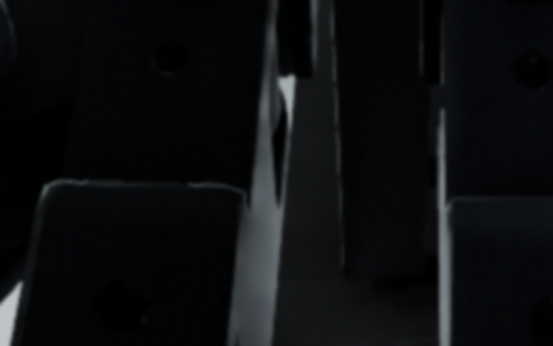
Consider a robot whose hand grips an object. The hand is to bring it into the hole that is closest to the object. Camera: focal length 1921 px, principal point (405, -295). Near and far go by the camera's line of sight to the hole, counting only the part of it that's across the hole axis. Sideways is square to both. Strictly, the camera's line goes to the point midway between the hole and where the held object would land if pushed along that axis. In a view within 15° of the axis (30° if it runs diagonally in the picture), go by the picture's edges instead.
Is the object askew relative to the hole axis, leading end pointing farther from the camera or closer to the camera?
farther

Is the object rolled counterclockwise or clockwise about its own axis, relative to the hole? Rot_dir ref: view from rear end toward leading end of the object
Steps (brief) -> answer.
Across its leading end, its midline runs from (343, 276) to (423, 270)
Matched to the hole, that would run from (343, 272) to (423, 274)
So it's rolled about 8° counterclockwise
Answer: counterclockwise

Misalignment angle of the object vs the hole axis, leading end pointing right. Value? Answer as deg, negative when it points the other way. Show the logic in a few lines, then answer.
Leading end at (383, 273)
30 mm back along its center line: (382, 126)
If it were straight, that would be at (313, 131)
The difference has a component of 64.2 px right
At about 8.98 px/mm, that's 64.2 / 8.98 = 7.1 mm
Its rear end leans asin(7.1 / 30) = 14° that way, so its leading end points left
Answer: -14

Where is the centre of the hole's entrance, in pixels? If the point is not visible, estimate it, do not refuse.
(415, 271)

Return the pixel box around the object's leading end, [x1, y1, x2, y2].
[343, 260, 424, 286]

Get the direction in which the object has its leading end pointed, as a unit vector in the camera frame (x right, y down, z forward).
[0.00, 0.75, 0.67]

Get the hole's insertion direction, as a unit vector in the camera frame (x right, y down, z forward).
[0.26, 0.72, 0.64]

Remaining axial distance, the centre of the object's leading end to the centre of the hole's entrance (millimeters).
1.6 mm

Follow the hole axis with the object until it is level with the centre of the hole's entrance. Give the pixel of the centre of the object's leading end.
(387, 280)
